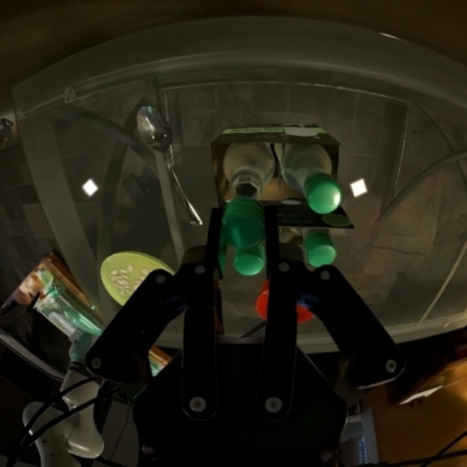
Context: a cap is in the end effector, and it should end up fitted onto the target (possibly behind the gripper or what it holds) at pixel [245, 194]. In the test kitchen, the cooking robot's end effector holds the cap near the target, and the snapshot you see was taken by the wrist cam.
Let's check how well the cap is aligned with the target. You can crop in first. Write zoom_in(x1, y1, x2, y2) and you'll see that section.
zoom_in(190, 170, 290, 270)
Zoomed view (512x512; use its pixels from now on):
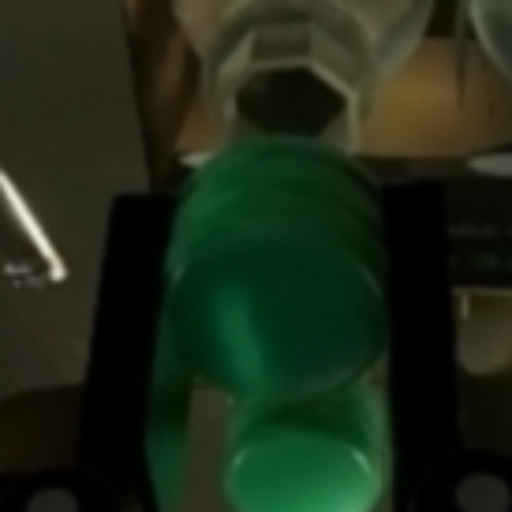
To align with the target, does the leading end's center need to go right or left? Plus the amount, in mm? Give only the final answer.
0.5 mm left
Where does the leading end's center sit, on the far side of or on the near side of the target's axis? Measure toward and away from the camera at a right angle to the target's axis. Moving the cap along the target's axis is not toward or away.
far side
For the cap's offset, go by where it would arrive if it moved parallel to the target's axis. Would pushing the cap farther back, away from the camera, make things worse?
Yes
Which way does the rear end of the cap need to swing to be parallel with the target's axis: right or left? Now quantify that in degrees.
0.6 deg left
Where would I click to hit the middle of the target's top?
[287, 125]
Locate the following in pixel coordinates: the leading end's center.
[283, 228]
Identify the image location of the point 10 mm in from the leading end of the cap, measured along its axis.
[280, 279]
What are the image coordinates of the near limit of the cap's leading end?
[291, 132]
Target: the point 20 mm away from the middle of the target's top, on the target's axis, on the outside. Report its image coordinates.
[281, 195]
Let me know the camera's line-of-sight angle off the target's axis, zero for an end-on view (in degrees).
24.4
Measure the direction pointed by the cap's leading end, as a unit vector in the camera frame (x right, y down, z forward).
[0.07, -0.61, 0.79]
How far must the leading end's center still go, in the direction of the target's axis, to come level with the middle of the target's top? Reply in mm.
25.2 mm
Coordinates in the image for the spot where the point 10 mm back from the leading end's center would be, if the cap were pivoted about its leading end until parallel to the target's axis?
[280, 274]
